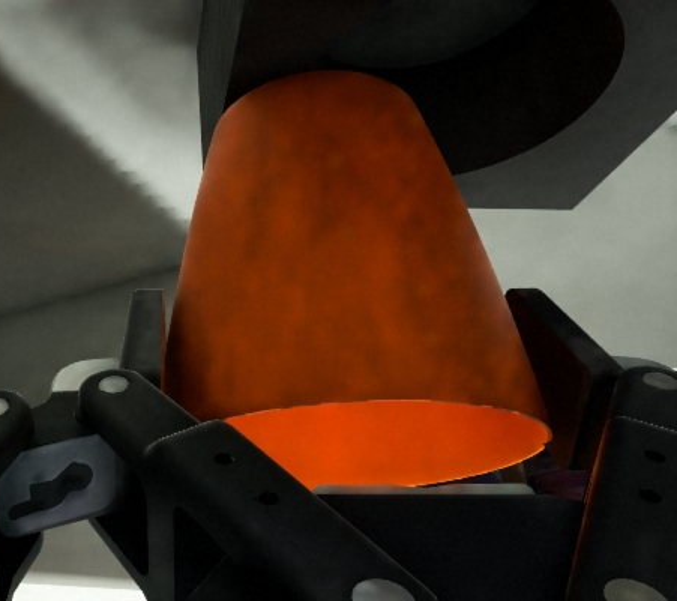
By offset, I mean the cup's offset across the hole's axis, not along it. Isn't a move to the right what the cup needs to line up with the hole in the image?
Yes

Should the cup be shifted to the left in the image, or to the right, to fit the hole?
It should be shifted to the right.

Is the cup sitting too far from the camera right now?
Yes
